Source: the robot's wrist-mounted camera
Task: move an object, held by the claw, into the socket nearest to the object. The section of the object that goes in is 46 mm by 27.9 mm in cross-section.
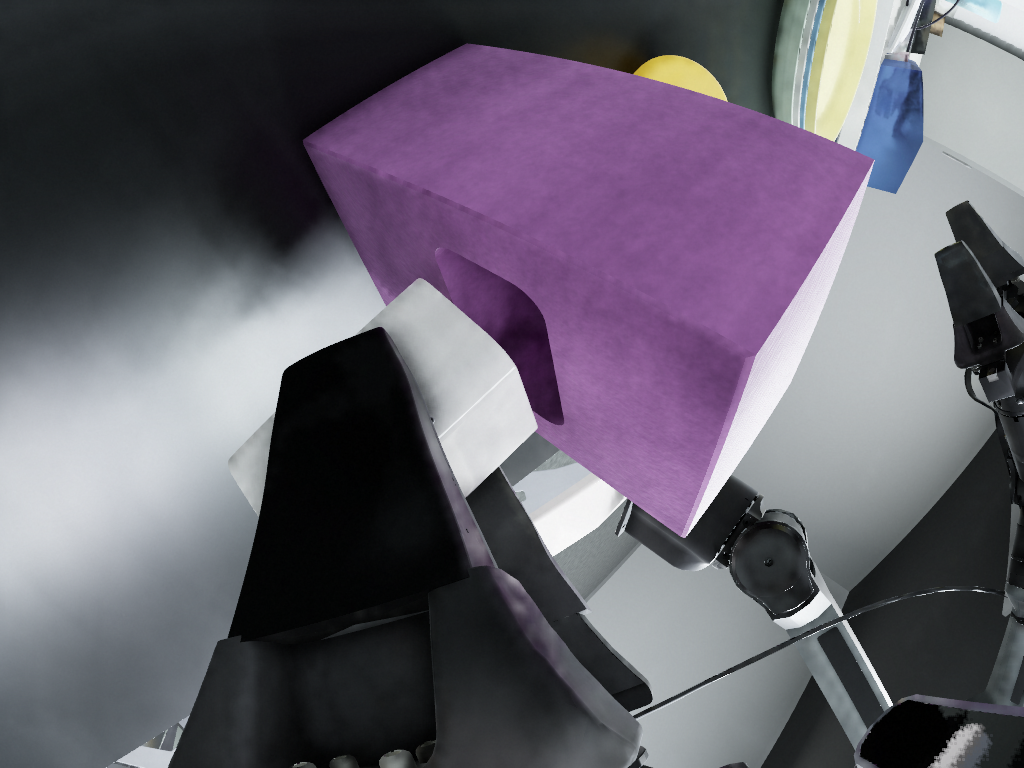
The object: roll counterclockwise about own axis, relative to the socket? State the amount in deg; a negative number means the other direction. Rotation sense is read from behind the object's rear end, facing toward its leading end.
-9
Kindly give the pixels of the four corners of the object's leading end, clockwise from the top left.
[411, 265], [514, 355], [541, 433], [465, 363]
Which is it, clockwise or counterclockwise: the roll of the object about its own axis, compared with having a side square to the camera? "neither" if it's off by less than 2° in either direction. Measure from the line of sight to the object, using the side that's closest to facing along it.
Counterclockwise
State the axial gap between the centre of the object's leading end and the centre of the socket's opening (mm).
5.3 mm
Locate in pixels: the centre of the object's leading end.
[484, 360]
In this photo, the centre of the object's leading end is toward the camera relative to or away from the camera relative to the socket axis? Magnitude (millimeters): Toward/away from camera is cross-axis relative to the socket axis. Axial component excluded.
Away, 0.5 mm
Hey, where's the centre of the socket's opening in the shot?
[503, 345]
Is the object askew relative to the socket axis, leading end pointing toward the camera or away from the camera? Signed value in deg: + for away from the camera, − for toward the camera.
-9
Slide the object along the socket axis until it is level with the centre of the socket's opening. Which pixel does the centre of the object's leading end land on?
[501, 343]
